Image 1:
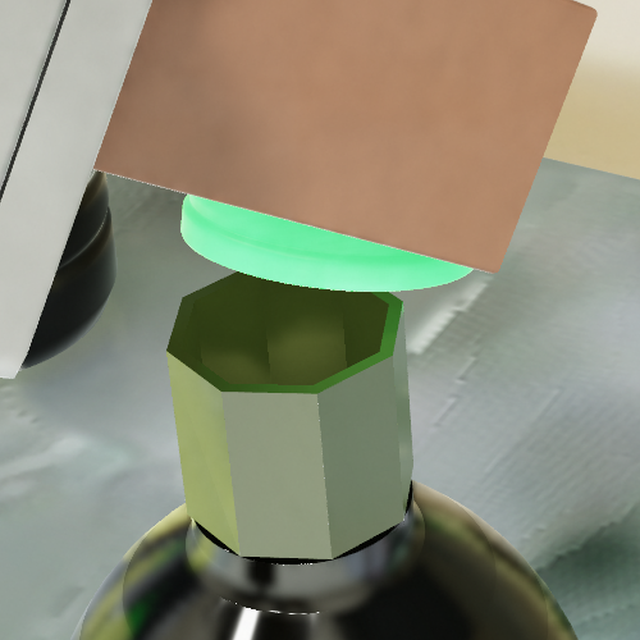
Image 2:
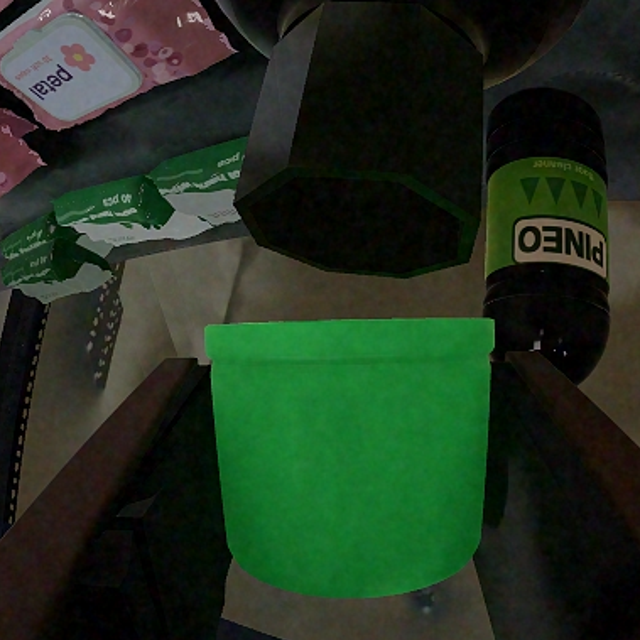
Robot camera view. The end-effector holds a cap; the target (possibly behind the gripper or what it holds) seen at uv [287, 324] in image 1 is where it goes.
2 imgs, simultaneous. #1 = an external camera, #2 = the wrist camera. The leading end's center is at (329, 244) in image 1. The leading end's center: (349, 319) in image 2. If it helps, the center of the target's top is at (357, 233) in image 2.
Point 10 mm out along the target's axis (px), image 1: (279, 242)
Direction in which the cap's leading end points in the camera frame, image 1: [-0.11, 0.93, 0.35]
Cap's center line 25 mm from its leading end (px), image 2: (354, 542)
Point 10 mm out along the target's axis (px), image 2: (344, 329)
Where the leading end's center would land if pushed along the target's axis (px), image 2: (357, 256)
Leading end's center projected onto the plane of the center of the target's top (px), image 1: (334, 304)
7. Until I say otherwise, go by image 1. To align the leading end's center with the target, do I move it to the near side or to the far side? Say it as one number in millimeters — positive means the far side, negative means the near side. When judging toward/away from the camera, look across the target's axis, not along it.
-3
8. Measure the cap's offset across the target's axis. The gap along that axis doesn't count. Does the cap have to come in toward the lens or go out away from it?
in
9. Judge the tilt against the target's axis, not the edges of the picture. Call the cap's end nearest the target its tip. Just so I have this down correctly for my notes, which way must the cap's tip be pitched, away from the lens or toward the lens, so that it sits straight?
Away
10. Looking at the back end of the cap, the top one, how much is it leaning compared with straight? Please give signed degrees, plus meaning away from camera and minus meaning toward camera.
+15°
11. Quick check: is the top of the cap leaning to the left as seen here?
No.
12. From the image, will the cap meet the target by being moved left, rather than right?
Yes
